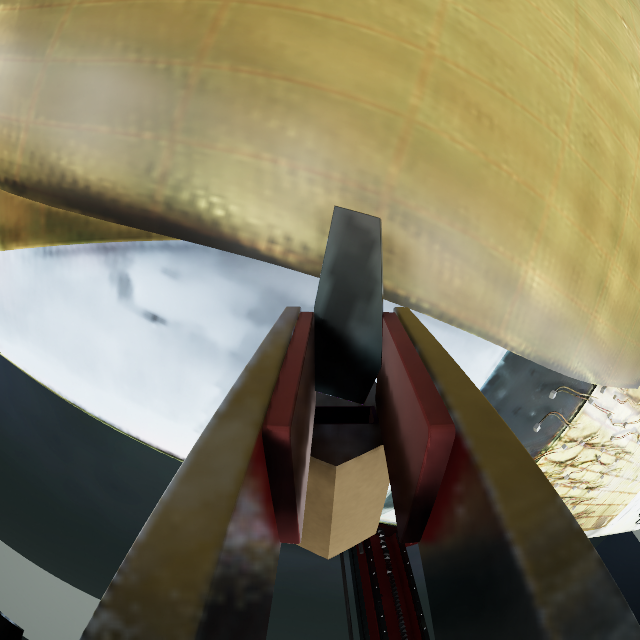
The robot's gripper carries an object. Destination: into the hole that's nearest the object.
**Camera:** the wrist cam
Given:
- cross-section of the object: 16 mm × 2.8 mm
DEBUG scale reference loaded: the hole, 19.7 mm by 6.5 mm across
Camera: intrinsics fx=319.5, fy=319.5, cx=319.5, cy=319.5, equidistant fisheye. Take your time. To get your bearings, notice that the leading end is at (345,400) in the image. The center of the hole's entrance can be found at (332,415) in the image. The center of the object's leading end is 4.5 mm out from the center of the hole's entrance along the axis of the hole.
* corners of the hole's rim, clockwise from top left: (291,406), (370,406), (374,422), (290,423)
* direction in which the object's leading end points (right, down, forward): [-0.03, 0.99, 0.15]
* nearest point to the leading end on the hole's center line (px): (332,399)
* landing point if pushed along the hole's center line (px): (344,415)
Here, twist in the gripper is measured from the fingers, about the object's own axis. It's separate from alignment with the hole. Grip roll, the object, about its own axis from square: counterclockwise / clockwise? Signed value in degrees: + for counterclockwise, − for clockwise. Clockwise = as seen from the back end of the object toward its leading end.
-14
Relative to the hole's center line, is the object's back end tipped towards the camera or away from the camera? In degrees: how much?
12 deg away
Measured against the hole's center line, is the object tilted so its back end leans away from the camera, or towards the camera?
away
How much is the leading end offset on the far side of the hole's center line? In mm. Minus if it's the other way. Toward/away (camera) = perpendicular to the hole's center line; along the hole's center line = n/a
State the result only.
-0.1
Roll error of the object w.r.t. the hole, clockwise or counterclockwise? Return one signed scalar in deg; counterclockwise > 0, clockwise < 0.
-18
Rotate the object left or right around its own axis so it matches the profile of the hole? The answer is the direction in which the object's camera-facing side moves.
right
